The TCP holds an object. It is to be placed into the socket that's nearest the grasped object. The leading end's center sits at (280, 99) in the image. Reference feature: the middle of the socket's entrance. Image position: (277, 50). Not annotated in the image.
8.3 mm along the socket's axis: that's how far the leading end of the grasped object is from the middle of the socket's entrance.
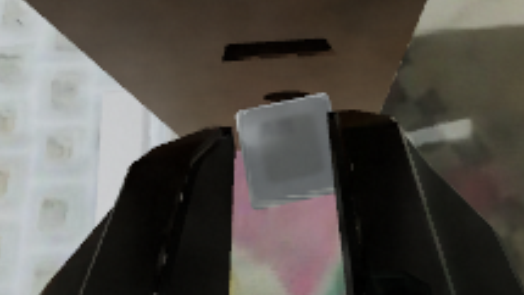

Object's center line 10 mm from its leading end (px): (292, 160)
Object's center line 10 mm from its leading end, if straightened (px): (283, 161)
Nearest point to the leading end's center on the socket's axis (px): (279, 98)
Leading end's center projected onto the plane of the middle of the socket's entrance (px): (278, 51)
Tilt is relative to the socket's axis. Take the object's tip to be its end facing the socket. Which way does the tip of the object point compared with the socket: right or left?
Left
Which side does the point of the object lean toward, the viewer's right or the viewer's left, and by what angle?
The viewer's left, 8.6°
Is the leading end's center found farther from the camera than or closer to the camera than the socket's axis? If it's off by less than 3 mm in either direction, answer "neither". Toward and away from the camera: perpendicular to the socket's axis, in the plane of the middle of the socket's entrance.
neither
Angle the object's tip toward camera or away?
away
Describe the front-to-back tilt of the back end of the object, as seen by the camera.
Leaning away from the camera
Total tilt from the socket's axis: 9.2°
